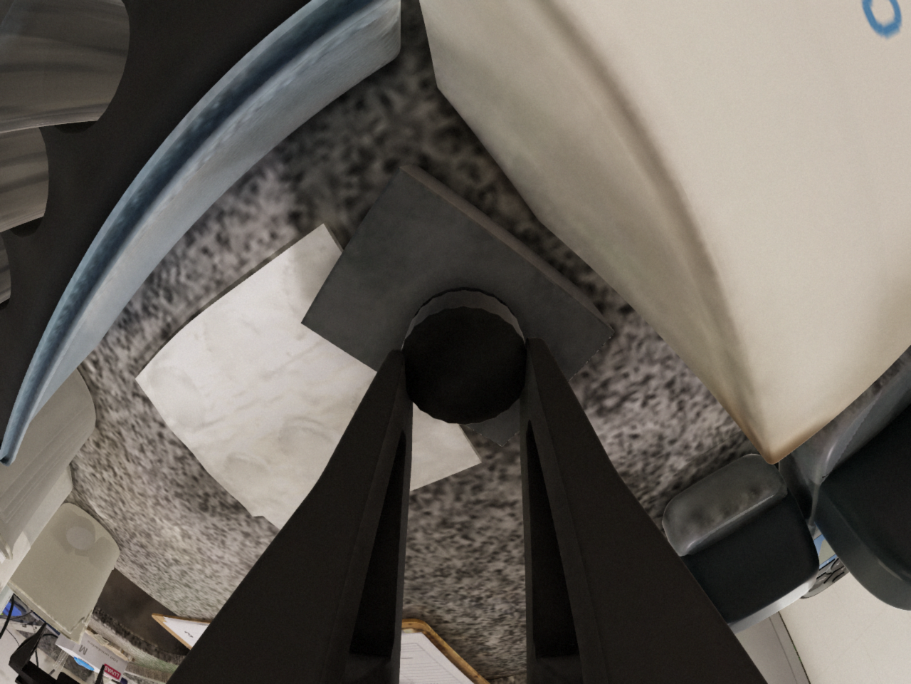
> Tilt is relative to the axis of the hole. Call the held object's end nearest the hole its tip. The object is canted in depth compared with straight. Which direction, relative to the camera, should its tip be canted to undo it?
Toward the camera
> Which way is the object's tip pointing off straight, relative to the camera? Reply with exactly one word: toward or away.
away
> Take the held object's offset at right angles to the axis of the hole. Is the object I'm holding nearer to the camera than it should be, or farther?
It's nearer than it should be.
